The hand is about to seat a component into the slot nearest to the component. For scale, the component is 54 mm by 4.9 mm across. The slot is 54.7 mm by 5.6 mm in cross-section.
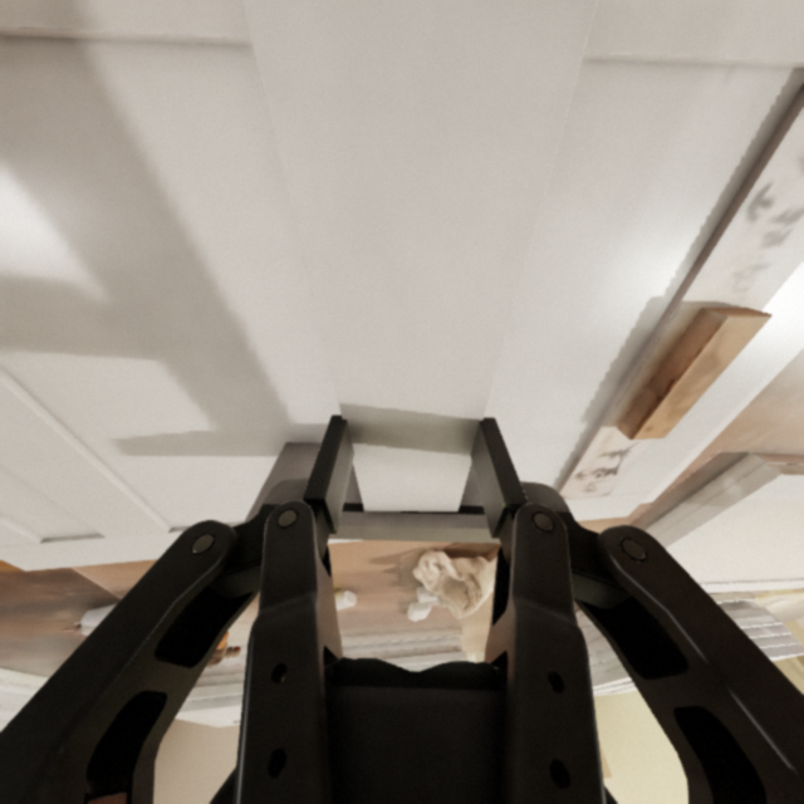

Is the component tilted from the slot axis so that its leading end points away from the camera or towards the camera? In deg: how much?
5° away
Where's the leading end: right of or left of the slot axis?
Left
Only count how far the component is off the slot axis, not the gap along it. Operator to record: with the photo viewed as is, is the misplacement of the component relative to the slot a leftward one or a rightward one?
Leftward
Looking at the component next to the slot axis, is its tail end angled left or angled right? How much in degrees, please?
0°
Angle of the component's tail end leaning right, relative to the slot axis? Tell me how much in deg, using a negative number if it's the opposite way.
0
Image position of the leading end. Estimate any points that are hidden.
(411, 507)
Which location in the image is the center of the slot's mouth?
(447, 509)
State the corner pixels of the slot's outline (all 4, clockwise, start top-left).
(401, 504), (493, 506), (496, 515), (400, 512)
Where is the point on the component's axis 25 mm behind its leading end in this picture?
(411, 484)
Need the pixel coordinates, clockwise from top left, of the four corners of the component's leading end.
(365, 503), (456, 503), (457, 511), (364, 511)
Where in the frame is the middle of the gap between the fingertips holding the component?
(411, 428)
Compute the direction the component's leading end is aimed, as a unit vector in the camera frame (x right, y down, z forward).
[0.02, 0.75, 0.67]
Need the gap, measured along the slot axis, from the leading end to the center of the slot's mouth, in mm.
0.9
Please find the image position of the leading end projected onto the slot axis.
(447, 508)
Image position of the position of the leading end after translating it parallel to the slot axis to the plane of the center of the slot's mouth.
(411, 508)
